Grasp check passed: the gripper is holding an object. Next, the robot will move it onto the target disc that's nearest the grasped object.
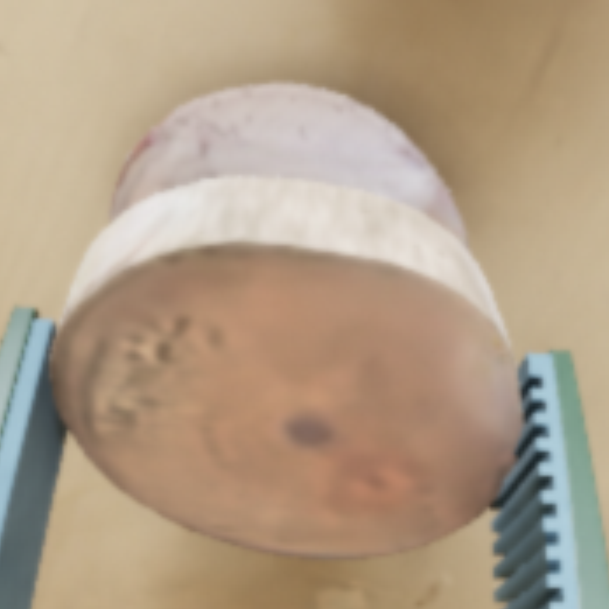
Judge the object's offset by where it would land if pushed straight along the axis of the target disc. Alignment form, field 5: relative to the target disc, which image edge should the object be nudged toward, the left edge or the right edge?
Left edge

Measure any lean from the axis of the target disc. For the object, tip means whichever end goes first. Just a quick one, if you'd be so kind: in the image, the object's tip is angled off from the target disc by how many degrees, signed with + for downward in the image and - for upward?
-18°

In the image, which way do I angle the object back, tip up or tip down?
Tip down

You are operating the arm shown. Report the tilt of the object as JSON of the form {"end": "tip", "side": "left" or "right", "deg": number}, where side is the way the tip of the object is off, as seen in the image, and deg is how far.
{"end": "tip", "side": "left", "deg": 7}

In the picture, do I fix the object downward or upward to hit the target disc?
Fix it upward in the picture.

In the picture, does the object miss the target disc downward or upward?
It misses downward in the picture.

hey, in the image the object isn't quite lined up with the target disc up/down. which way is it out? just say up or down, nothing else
down
